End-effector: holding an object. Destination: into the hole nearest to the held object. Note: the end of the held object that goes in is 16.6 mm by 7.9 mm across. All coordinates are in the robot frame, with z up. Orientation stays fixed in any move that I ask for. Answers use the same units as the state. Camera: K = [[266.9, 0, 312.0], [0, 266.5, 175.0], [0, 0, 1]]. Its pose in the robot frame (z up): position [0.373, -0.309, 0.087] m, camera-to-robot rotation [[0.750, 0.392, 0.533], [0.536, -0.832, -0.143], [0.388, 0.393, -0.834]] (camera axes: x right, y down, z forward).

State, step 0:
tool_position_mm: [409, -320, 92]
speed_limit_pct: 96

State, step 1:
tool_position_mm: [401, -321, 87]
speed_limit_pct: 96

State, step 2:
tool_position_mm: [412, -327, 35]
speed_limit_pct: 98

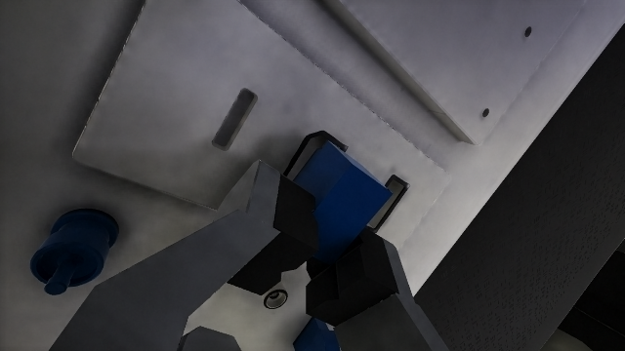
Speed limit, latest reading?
98%
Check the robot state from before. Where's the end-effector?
[412, -327, 35]
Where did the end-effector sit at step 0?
[409, -320, 92]
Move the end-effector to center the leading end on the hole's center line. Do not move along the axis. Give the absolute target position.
[413, -327, 35]
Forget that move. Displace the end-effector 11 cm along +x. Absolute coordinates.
[522, -327, 35]
